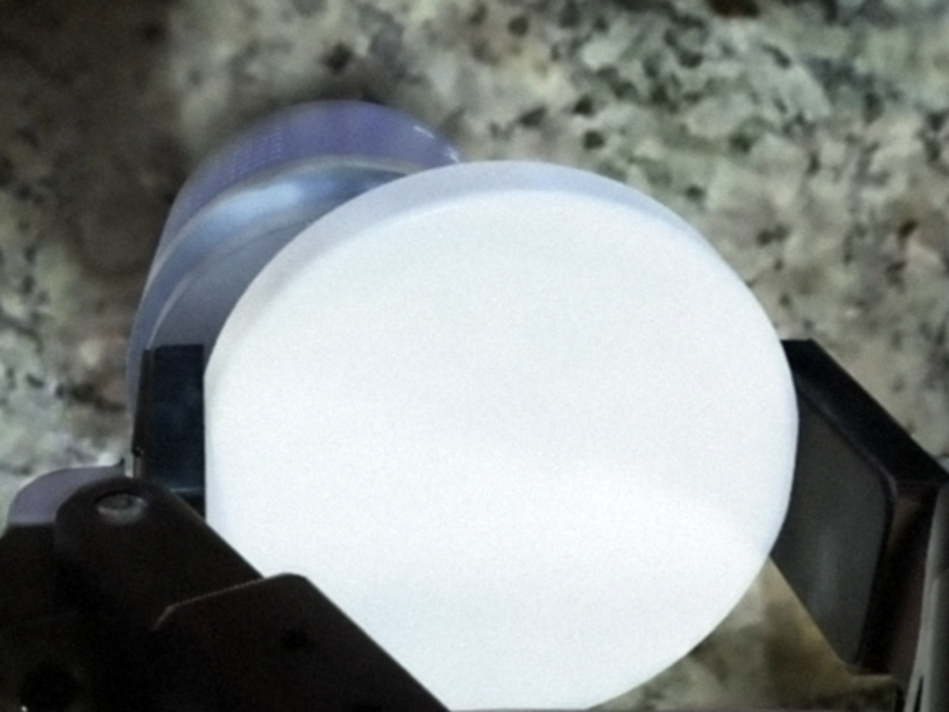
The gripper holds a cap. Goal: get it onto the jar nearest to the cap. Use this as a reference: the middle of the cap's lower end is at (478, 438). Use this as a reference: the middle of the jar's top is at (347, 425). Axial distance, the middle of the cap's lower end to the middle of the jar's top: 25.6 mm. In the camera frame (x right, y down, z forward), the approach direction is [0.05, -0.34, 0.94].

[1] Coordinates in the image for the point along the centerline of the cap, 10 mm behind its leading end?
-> (494, 477)
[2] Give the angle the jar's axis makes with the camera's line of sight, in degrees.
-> 23
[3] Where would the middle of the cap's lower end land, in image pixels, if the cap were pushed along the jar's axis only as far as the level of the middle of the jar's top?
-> (450, 363)
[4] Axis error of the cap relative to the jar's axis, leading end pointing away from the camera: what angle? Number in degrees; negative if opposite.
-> -3
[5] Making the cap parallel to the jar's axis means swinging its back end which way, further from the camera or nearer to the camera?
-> nearer
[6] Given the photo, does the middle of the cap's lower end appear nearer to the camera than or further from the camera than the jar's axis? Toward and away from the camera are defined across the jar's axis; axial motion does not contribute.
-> nearer
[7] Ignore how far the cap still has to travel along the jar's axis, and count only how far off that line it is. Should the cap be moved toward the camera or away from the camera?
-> away from the camera
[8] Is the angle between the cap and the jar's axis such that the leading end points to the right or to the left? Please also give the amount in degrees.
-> 1° left
